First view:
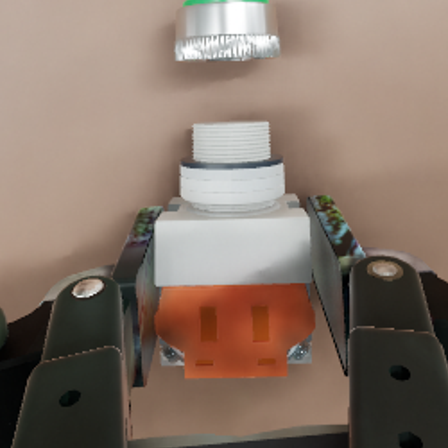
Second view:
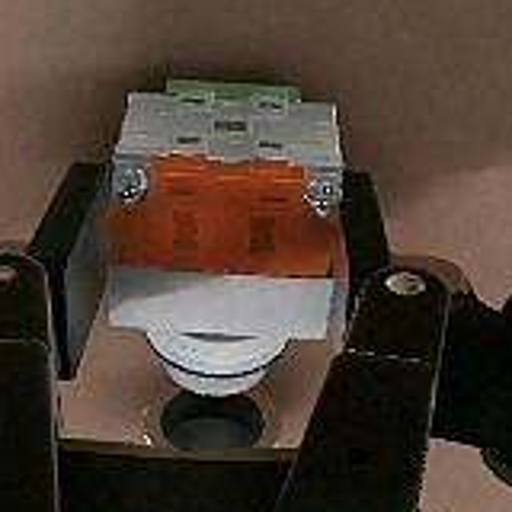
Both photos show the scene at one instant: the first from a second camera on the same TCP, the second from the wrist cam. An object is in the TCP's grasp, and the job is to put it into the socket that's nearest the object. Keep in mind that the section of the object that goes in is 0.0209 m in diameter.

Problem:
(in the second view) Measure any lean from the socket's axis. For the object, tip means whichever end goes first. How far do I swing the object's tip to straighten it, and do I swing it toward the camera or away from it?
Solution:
4°, toward the camera
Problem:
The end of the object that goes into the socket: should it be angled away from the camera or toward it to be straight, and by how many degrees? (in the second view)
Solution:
Toward the camera, 4°
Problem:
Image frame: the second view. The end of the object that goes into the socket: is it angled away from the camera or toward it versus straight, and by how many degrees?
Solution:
Away from the camera, 4°
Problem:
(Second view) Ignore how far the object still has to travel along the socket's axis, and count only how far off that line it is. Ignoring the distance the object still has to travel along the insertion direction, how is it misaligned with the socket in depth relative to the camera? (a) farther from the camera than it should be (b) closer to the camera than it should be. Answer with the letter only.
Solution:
a
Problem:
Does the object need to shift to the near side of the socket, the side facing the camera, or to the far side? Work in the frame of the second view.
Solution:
near
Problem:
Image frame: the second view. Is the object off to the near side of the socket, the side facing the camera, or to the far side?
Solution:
far
